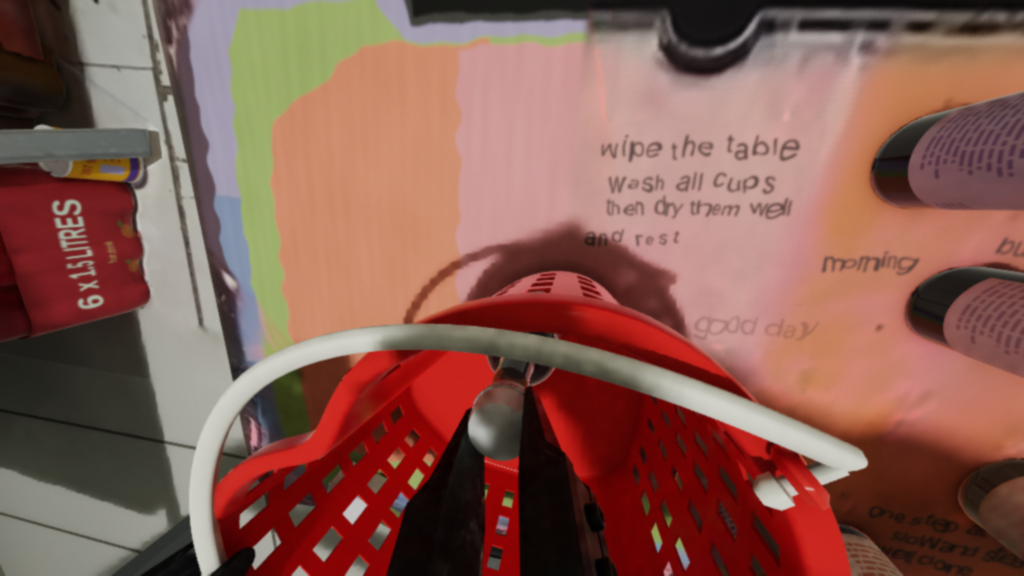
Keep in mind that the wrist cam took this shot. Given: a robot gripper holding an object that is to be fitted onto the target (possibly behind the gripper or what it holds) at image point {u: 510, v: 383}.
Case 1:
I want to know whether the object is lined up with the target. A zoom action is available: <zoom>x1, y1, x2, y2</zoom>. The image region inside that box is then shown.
<zoom>460, 340, 590, 470</zoom>
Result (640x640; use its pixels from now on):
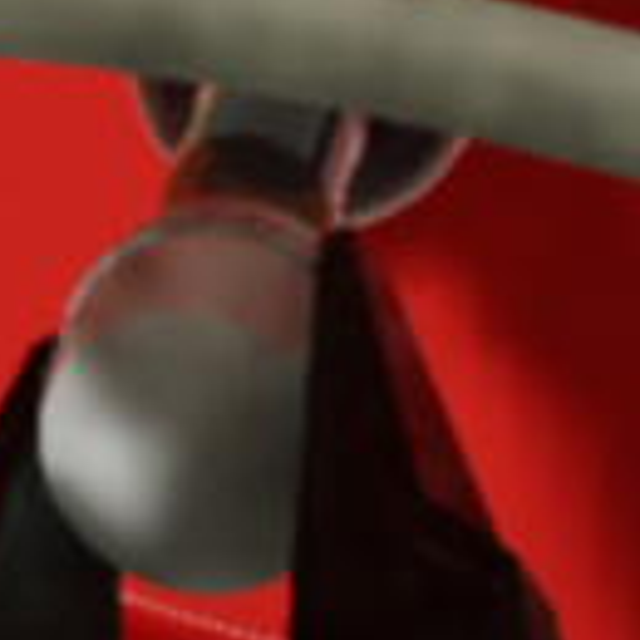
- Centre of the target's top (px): (246, 214)
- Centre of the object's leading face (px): (232, 328)
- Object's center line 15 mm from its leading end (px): (189, 455)
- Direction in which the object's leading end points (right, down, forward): [0.17, -0.17, 0.97]
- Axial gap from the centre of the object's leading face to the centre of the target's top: 10.9 mm
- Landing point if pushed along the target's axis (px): (259, 244)
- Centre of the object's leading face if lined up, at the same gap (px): (217, 295)

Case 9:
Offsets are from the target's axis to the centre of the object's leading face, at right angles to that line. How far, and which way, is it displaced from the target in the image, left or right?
1.8 mm right

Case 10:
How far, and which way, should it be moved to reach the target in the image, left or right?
1.8 mm left

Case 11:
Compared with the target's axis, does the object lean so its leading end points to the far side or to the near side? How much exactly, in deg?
Far side, 5°

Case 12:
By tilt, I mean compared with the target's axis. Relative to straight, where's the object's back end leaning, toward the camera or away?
It's leaning toward the camera.

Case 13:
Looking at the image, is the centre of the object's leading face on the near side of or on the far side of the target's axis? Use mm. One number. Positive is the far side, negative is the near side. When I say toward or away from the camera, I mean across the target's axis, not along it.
2.2
